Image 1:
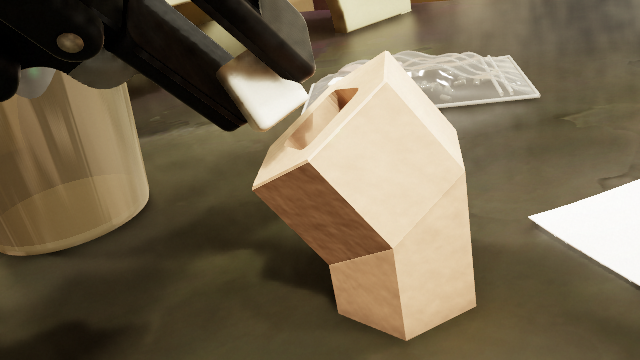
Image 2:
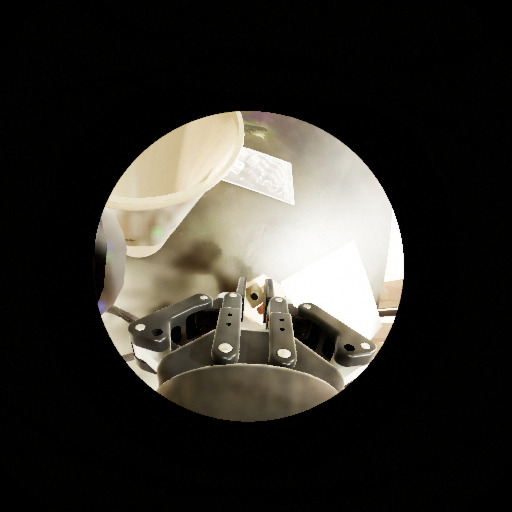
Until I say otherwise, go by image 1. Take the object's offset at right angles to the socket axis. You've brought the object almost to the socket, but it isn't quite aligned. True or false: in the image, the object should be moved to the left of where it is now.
False
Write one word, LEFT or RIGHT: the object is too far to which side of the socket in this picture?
LEFT
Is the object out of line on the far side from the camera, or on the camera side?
On the far side from the camera, 2.9 mm.
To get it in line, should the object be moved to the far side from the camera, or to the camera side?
To the camera side, 2.9 mm.
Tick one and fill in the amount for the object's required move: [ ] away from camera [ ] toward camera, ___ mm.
Toward camera, 2.9 mm
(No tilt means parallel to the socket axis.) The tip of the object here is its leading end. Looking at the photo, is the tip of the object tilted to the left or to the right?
To the left.
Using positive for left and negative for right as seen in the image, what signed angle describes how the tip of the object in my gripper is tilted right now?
9°
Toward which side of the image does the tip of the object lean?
Left
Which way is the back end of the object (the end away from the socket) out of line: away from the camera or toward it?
Away from the camera
